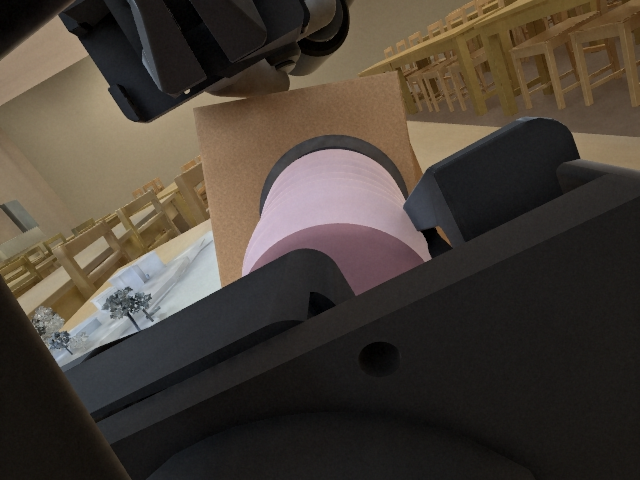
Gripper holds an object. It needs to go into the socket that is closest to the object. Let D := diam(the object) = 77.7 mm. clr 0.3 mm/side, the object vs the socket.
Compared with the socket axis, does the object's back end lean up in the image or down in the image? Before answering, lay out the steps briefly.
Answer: Leading end at x=334, y=220
50 mm back along its center line: x=333, y=255
If it were straight, that would be at x=334, y=211
The difference has a component of 44.1 px down in the image
At about 2.35 px/mm, that's 44.1 / 2.35 = 18.8 mm
Its back end leans asin(18.8 / 50) = 22° that way, so its leading end points up in the image
Answer: Down

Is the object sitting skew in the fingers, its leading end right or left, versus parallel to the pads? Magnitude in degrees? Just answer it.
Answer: Right, 1°

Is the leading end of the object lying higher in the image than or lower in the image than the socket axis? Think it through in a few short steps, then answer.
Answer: Leading end at x=334, y=220, socket at x=334, y=209
Gap along the axis ≈ 22.0 mm
Pushed straight in, it lands at x=334, y=222
Its miss has a component of 13.5 px down in the image
Scale that way ≈ 1.61 px/mm
Offset = 13.5 / 1.61 = 8.4 mm
Answer: Lower

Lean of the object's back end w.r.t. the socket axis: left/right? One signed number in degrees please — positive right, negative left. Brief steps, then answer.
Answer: Leading end at x=334, y=220
50 mm back along its center line: x=333, y=255
If it were straight, that would be at x=334, y=211
The difference has a component of 0.7 px left
At about 2.35 px/mm, that's 0.7 / 2.35 = 0.3 mm
Its back end leans asin(0.3 / 50) = 0° that way
Answer: 0

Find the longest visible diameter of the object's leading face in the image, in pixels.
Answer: 139 px

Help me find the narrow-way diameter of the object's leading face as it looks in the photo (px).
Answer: 133 px

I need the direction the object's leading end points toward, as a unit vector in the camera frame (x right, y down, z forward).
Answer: [0.04, -0.36, 0.93]

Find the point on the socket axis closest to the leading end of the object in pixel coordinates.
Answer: x=333, y=205
